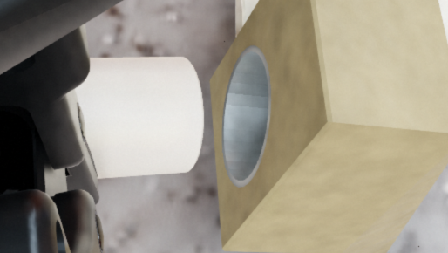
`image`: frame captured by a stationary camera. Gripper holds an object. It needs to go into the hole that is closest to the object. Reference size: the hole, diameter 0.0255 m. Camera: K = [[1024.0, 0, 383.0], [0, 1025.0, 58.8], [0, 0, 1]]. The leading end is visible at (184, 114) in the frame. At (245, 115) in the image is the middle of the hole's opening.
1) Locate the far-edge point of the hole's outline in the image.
(224, 114)
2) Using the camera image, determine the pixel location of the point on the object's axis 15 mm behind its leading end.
(106, 117)
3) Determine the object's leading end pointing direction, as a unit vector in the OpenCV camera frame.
[0.87, -0.01, 0.49]
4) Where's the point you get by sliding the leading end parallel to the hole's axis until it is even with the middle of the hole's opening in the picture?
(245, 119)
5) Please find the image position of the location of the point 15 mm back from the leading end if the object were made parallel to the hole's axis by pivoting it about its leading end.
(106, 107)
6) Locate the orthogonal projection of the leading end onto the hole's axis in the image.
(184, 110)
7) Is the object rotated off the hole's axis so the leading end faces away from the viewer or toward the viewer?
Away
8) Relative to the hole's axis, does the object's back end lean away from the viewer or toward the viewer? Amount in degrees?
Toward, 3°
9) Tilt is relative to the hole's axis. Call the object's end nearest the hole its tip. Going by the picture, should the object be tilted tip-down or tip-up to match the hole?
tip-down
